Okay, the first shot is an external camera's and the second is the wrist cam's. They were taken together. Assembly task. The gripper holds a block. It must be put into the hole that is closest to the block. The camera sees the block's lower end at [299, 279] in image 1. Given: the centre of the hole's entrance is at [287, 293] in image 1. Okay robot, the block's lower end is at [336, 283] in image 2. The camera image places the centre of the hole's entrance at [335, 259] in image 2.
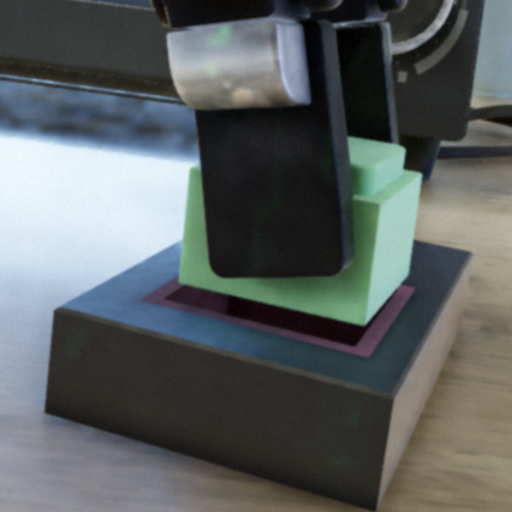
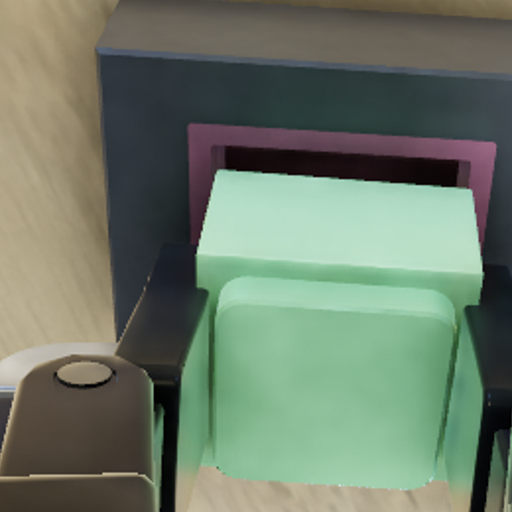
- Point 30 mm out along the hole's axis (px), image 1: [311, 123]
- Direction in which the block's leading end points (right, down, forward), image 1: [-0.12, 0.98, 0.16]
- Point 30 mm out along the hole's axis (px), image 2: [325, 412]
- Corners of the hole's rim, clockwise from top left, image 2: [211, 144], [471, 160], [446, 362], [213, 348]
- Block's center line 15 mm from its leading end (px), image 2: [332, 354]
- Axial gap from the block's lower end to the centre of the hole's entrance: 2.9 mm
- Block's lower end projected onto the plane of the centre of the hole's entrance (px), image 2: [337, 270]
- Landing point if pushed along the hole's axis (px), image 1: [297, 295]

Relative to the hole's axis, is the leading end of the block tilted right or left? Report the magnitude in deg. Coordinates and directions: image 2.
0°

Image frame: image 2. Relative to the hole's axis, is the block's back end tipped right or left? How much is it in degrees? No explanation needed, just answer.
0°

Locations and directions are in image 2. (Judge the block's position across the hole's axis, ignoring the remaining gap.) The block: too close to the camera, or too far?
Too far

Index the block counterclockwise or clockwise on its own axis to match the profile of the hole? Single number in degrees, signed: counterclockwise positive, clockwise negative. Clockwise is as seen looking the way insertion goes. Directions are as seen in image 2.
1

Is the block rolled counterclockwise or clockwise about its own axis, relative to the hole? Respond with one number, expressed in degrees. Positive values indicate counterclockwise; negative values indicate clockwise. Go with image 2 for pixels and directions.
-1

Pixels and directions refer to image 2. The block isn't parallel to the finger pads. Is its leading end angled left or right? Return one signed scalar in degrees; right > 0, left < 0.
0

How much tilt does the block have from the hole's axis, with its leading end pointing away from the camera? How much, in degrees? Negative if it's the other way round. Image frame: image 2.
1
